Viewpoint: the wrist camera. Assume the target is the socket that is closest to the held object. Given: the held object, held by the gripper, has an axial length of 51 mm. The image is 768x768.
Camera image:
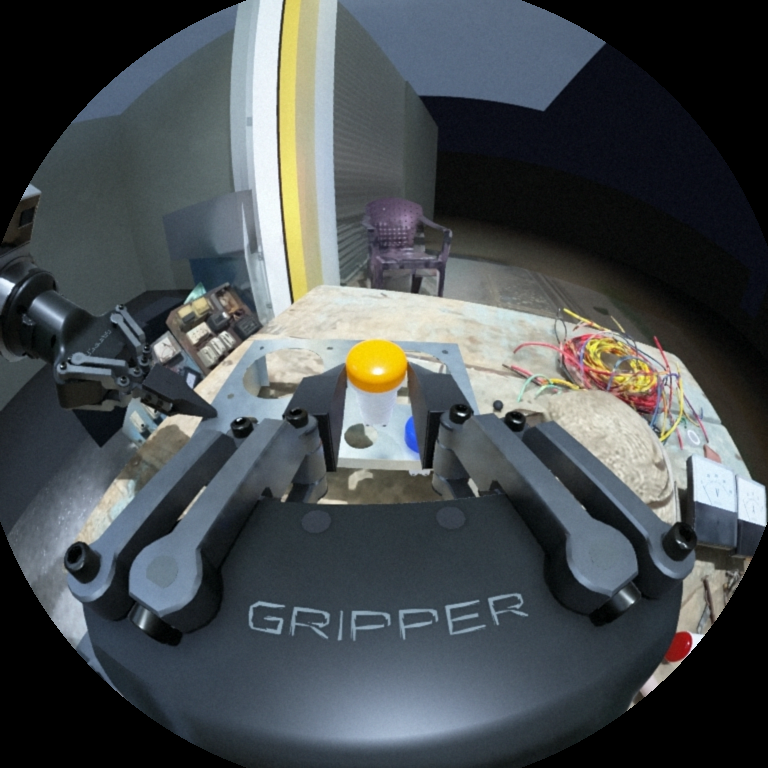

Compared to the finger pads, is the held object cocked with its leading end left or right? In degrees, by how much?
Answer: 0 degrees
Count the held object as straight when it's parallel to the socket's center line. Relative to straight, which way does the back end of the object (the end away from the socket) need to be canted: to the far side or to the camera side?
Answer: Far side
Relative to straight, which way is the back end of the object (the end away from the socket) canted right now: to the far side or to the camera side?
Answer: Camera side
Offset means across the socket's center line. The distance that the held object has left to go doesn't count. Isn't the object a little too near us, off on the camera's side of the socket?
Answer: Yes
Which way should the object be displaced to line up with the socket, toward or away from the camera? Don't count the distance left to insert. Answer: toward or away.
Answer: away
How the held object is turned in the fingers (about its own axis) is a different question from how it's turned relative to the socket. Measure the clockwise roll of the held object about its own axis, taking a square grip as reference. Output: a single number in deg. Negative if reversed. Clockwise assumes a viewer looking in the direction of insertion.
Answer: 3
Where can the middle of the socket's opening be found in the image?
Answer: [360, 435]
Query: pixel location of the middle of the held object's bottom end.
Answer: [376, 419]
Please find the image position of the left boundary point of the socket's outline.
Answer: [343, 436]
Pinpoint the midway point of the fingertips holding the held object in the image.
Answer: [376, 365]
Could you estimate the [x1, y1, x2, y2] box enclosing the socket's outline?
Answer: [343, 423, 377, 449]
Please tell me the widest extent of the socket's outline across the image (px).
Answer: 34 px
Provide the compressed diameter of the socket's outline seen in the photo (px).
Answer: 26 px
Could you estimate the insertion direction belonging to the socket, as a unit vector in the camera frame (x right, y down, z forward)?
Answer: [-0.02, 0.77, 0.64]
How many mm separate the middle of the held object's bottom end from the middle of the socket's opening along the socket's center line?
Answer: 20.2 mm
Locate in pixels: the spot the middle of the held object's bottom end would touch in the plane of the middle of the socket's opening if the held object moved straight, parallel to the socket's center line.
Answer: [376, 442]
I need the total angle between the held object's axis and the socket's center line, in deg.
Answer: 9 degrees
